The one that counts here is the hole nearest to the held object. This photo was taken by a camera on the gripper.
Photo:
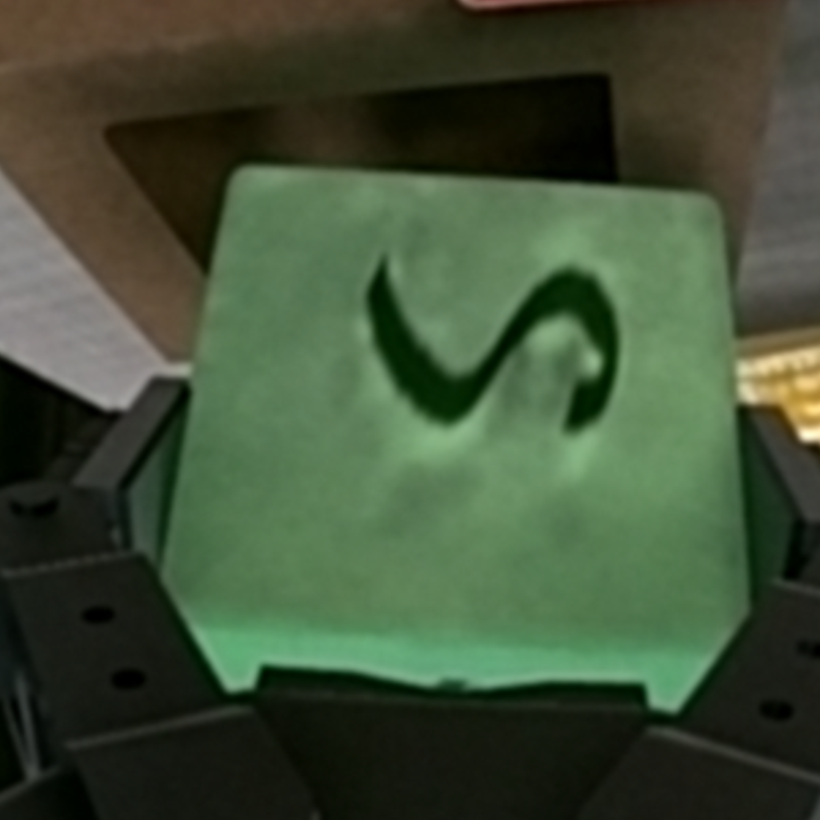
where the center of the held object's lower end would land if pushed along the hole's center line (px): [469, 262]
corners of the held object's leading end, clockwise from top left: [233, 158], [730, 188], [649, 422], [273, 400]

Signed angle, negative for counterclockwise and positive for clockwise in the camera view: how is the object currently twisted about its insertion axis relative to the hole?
9°

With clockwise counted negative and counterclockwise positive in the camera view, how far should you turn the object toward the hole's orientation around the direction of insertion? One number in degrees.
+9°
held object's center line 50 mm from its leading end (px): [457, 594]
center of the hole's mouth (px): [397, 222]

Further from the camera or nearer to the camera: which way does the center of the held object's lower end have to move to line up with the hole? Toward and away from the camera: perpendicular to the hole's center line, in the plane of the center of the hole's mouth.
nearer

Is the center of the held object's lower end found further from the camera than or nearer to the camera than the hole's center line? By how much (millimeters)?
further, 14.6 mm
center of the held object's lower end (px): [471, 309]
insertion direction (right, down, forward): [-0.02, -0.91, 0.42]

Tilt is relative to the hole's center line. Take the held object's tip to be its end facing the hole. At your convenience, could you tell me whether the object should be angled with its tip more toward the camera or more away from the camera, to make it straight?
Toward

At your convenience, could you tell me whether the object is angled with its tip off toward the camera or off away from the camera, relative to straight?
Away
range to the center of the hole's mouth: 18.7 cm
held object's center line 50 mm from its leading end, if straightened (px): [481, 610]
